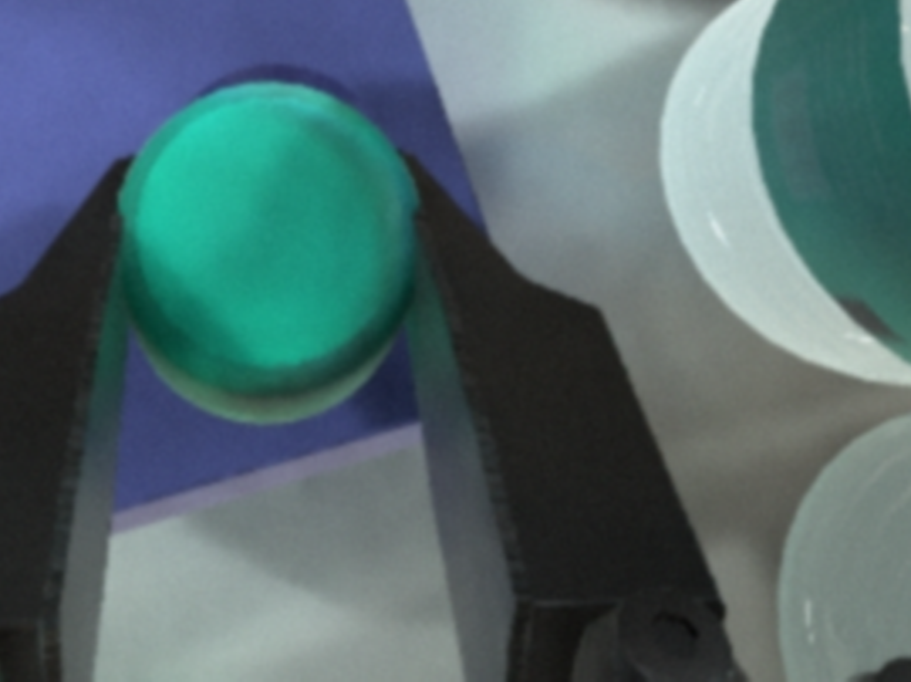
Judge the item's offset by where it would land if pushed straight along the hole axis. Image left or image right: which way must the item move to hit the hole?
Image right

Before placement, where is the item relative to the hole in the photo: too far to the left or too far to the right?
It's too far to the left.

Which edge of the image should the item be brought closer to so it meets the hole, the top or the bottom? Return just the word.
top
